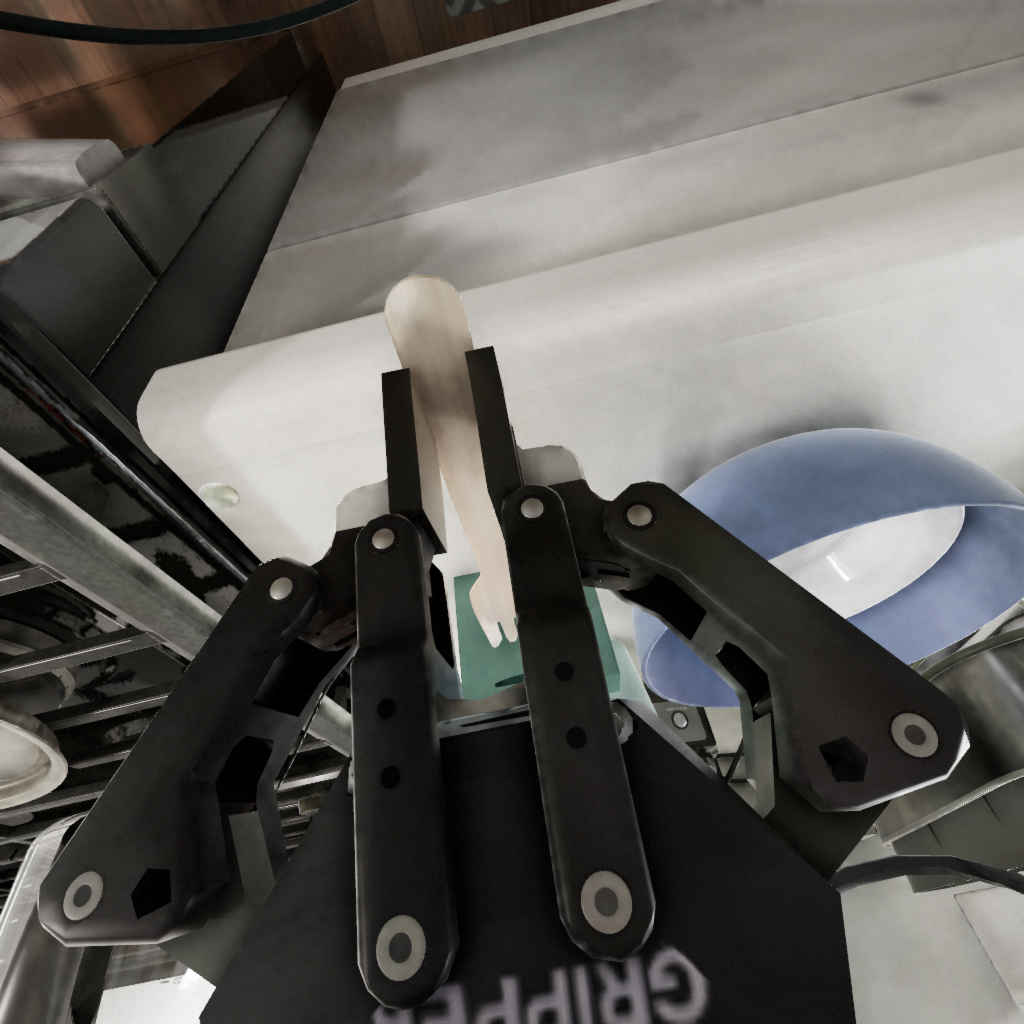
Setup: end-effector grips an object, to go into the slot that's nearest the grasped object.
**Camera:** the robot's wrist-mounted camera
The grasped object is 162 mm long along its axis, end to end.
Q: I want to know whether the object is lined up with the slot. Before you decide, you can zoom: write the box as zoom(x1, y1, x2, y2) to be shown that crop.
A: zoom(380, 460, 660, 740)
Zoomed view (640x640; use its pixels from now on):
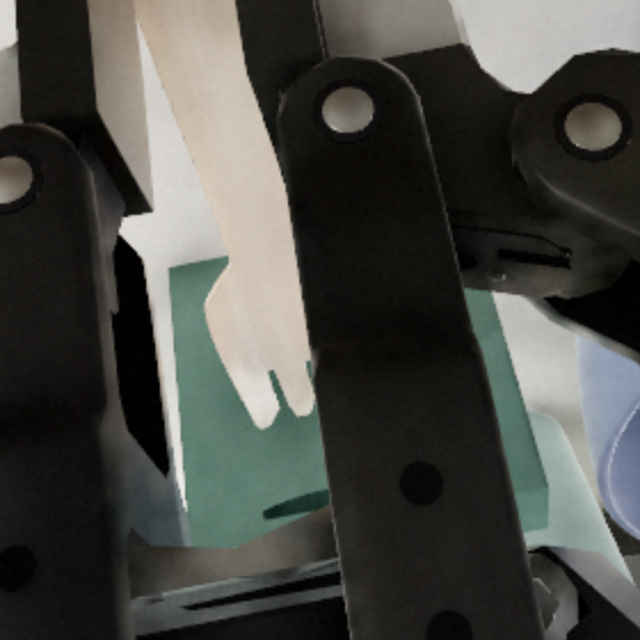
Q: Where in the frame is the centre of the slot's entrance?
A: (331, 497)
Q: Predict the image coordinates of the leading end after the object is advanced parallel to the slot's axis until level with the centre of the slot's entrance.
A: (332, 447)
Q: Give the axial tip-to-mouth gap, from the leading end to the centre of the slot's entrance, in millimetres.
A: 16
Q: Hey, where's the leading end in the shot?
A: (322, 411)
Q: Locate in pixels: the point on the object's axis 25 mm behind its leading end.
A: (303, 346)
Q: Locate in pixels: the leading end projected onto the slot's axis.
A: (320, 462)
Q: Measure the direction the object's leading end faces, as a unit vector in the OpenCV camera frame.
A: [0.15, 0.64, 0.75]
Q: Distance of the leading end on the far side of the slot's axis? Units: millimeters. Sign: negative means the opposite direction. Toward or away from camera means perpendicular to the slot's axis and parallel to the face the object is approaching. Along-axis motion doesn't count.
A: +10
